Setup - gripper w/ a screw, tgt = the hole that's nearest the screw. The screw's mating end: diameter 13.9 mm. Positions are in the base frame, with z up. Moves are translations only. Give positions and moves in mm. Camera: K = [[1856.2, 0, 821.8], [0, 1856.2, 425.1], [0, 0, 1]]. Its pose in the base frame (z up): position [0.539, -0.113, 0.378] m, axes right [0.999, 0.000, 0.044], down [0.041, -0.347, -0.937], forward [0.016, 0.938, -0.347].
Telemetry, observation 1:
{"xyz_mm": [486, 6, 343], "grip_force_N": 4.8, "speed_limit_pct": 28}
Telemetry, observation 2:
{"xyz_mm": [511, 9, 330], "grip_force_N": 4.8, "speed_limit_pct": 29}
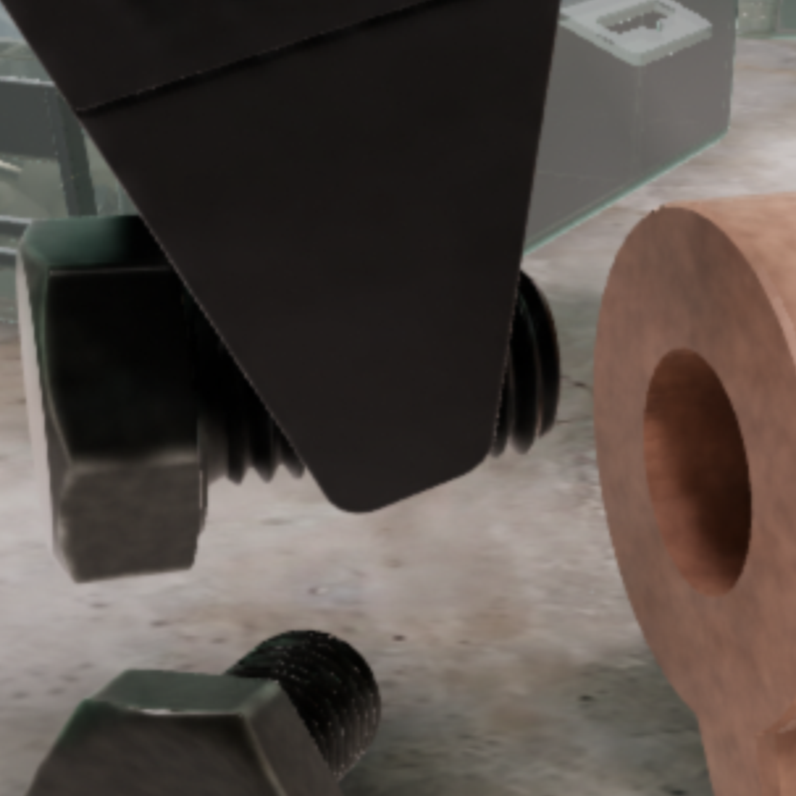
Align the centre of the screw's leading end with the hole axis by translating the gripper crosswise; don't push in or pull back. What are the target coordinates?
[512, 7, 320]
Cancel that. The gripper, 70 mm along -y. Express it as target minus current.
[0, -70, 0]
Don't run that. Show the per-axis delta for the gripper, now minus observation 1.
[25, 3, -13]
